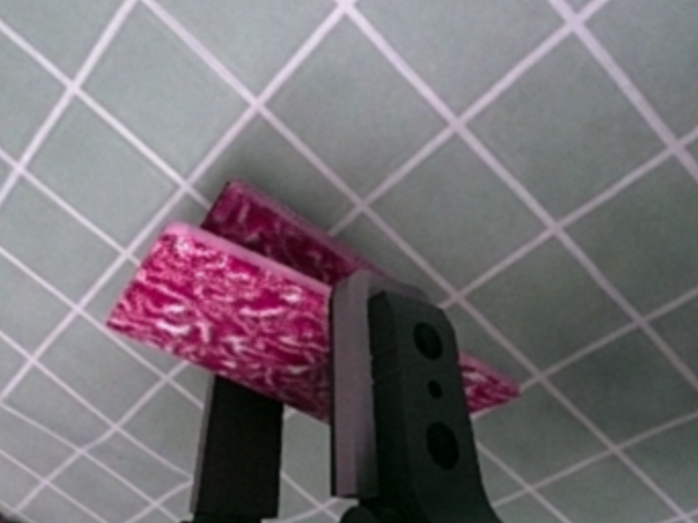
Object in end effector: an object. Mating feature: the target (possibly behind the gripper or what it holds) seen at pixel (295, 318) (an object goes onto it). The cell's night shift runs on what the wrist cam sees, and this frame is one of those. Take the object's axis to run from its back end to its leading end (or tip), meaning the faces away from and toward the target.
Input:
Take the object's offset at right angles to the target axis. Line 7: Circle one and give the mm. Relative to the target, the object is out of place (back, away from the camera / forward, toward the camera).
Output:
Forward, toward the camera, 21.1 mm
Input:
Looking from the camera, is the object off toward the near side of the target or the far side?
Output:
Near side
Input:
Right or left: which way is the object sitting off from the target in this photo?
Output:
right
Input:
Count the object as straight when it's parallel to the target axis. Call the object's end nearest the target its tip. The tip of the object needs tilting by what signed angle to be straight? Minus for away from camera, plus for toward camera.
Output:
-23.5°
